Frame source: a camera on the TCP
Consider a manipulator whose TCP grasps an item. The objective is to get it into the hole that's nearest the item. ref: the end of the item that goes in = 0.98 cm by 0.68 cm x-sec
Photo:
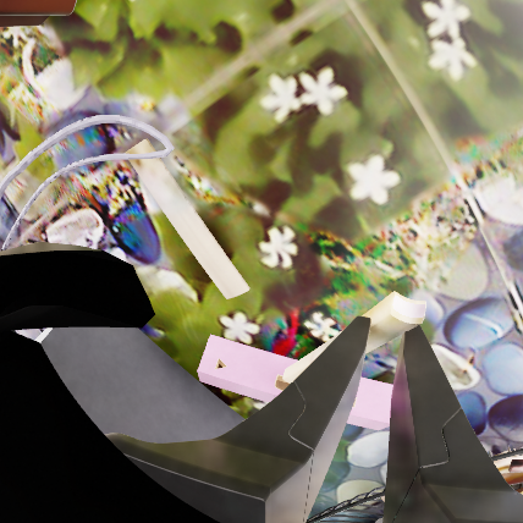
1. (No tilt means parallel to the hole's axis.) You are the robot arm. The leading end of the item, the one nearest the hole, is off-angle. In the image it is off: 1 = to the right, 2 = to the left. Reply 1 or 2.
2
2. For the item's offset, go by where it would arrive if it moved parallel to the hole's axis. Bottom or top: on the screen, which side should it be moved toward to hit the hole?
bottom
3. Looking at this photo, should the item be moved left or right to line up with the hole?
It should be moved left.
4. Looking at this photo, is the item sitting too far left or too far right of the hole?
It's sitting too far right.
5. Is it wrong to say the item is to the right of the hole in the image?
No
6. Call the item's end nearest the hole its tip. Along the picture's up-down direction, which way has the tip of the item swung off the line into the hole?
Upward
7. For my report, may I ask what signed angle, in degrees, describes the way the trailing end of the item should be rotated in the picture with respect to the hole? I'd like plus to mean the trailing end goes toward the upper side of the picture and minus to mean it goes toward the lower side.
+5.8°
